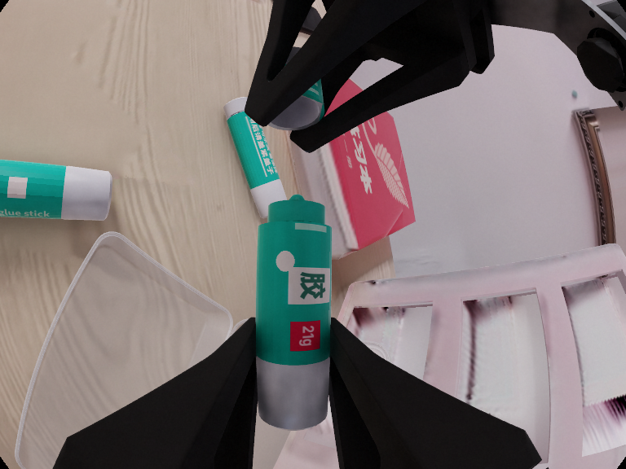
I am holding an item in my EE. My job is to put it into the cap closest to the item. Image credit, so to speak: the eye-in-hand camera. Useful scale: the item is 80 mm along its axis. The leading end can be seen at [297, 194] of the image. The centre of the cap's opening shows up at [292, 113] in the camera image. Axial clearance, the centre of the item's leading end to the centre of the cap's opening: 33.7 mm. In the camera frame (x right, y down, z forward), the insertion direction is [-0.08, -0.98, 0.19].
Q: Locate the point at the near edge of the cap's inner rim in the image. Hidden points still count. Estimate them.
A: [291, 95]
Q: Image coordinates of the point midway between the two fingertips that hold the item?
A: [292, 330]
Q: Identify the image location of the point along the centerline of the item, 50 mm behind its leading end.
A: [294, 339]
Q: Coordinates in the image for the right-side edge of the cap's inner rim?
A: [319, 112]
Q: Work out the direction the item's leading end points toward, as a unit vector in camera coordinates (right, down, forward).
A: [0.01, -0.99, 0.15]
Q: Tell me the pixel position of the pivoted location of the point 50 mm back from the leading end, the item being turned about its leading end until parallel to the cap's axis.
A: [307, 340]
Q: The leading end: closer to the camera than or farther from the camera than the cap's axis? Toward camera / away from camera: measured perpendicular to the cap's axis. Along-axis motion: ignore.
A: Farther
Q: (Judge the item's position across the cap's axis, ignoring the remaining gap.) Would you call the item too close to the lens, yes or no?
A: No
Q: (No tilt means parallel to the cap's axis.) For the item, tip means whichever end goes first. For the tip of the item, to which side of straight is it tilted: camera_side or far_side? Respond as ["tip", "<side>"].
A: ["tip", "camera_side"]
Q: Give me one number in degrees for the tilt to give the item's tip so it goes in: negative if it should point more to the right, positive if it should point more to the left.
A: +5°
